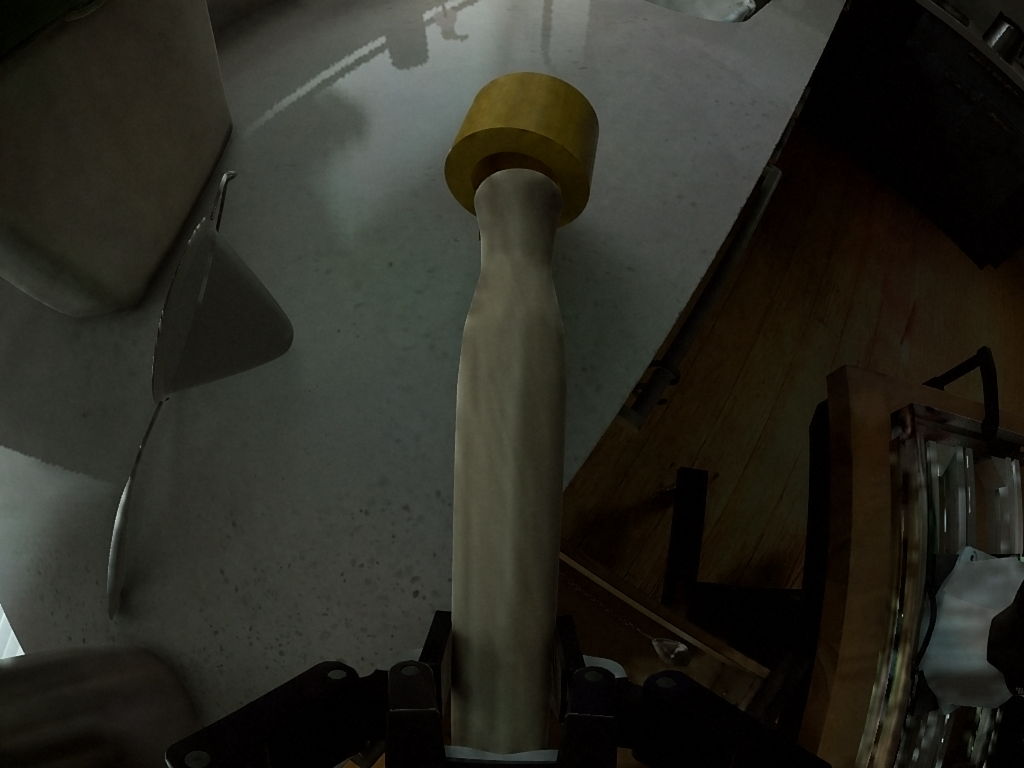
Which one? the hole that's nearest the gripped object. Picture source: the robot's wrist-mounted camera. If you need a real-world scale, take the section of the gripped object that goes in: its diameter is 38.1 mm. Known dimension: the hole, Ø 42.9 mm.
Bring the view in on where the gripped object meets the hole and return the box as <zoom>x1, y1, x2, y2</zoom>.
<zoom>170, 0, 700, 530</zoom>
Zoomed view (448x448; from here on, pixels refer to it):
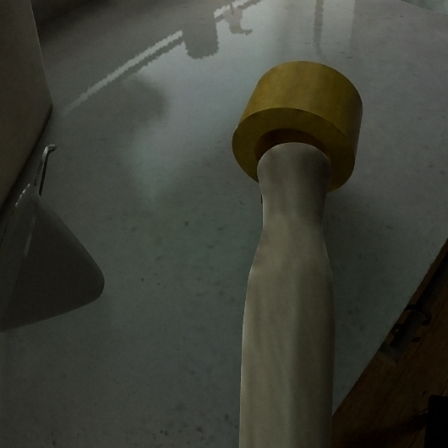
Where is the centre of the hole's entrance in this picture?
[291, 157]
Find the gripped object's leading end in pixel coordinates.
[295, 162]
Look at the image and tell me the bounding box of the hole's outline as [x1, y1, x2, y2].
[254, 128, 330, 182]
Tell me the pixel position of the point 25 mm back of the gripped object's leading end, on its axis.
[293, 201]
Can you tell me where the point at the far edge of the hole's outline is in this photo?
[285, 180]
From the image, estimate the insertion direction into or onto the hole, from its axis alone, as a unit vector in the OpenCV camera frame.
[0.21, -0.91, 0.35]
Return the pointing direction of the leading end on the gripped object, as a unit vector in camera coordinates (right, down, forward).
[0.03, -0.96, 0.28]
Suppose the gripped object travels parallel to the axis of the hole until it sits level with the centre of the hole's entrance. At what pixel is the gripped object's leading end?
[300, 145]
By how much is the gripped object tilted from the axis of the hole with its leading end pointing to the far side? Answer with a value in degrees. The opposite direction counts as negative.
-3
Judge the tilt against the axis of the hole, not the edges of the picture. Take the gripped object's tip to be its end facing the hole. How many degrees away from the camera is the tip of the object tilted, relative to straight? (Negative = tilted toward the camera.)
-3°
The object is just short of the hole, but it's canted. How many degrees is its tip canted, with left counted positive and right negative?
+11°
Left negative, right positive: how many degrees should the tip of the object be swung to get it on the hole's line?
11°
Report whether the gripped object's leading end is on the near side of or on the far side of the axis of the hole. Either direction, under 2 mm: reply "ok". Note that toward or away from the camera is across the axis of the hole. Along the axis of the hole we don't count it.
near side
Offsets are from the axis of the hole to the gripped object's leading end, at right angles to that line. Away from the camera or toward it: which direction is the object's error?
Toward the camera.
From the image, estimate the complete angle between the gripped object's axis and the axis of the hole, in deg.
11°
